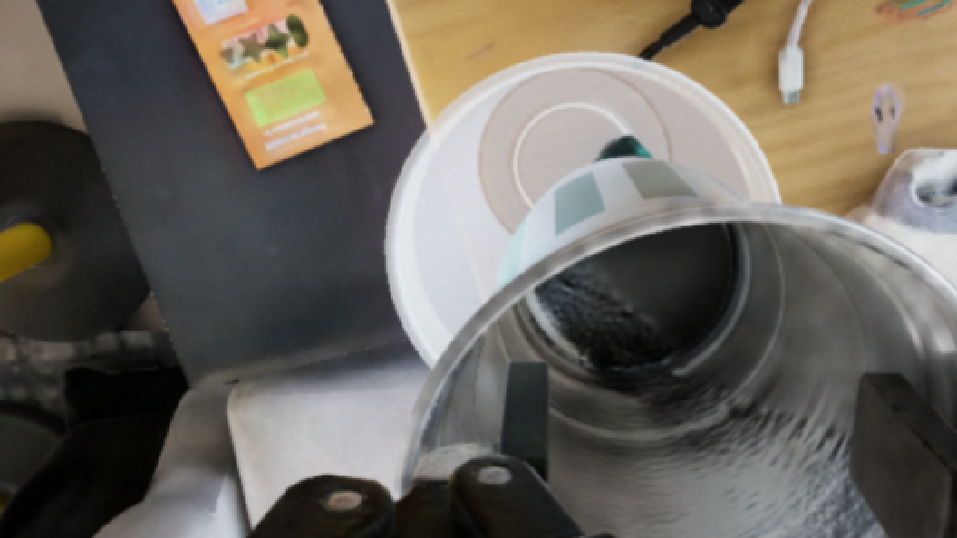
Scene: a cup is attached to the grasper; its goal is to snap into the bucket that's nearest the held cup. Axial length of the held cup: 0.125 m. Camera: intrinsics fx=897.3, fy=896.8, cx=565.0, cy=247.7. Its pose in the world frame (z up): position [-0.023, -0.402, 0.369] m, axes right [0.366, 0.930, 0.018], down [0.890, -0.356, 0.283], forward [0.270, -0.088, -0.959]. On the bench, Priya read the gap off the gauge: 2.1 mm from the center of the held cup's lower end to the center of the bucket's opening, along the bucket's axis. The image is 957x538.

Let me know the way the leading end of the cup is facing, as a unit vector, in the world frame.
[-0.01, 0.00, -1.00]

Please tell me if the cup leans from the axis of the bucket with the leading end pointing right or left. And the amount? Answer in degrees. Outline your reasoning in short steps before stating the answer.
Leading end at (627, 264)
50 mm back along its center line: (646, 331)
If it were straight, that would be at (644, 329)
The difference has a component of 1.4 px right
At about 4.28 px/mm, that's 1.4 / 4.28 = 0.3 mm
Its back end leans asin(0.3 / 50) = 0° that way
Answer: 0°

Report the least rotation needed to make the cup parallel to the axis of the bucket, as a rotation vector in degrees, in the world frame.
[0, -1, 0]

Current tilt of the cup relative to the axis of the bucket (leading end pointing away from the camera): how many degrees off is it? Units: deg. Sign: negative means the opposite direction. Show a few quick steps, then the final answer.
Leading end at (627, 264)
50 mm back along its center line: (646, 331)
If it were straight, that would be at (644, 329)
The difference has a component of 2.5 px away from the camera
At about 3.97 px/mm, that's 2.5 / 3.97 = 0.6 mm
Its back end leans asin(0.6 / 50) = 1° that way, so its leading end points toward the camera
Answer: -1

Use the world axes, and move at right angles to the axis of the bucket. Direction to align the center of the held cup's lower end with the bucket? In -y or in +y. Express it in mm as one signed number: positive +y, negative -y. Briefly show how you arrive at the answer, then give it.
Move right ≈ -11.0 mm, along [0.17, 0.99, 0.00]
Move away from the camera ≈ -3.8 mm, along [0.99, -0.17, 0.00]
y: -11.0 × 0.99 + -3.8 × -0.17 = -10.2 mm
Answer: -10.2

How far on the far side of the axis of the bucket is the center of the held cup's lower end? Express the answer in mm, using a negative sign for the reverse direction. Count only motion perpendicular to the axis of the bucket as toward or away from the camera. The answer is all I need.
3.8

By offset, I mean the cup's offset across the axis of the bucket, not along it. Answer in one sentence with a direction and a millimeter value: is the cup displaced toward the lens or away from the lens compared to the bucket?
It is displaced 3.8 mm away from the lens.

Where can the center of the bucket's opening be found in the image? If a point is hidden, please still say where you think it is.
(586, 257)

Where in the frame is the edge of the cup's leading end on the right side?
(736, 241)

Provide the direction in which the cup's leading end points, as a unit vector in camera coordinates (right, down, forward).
[-0.03, -0.29, 0.96]

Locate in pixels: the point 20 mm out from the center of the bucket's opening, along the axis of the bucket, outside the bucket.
(589, 279)

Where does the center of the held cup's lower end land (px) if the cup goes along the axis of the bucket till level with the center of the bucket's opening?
(626, 262)
